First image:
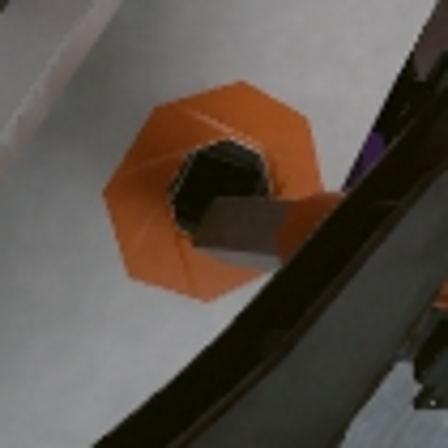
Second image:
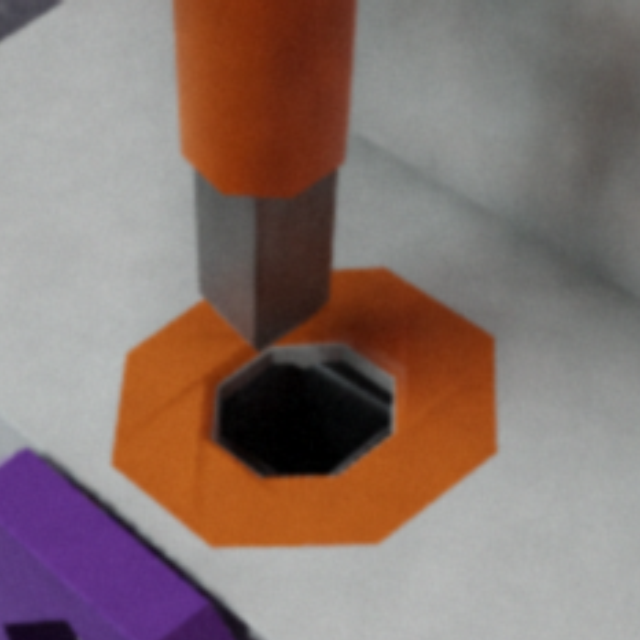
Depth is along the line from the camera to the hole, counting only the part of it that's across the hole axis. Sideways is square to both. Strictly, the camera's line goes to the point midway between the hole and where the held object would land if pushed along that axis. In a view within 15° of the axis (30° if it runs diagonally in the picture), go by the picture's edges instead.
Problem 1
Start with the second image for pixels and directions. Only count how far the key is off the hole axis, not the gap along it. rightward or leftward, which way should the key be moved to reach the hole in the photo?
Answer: rightward
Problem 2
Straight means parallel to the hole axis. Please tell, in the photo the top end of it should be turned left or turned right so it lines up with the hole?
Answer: left
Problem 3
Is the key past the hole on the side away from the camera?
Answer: Yes
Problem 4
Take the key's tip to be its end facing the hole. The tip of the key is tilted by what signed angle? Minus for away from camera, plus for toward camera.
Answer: -10°
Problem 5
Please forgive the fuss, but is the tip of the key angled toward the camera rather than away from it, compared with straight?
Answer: No
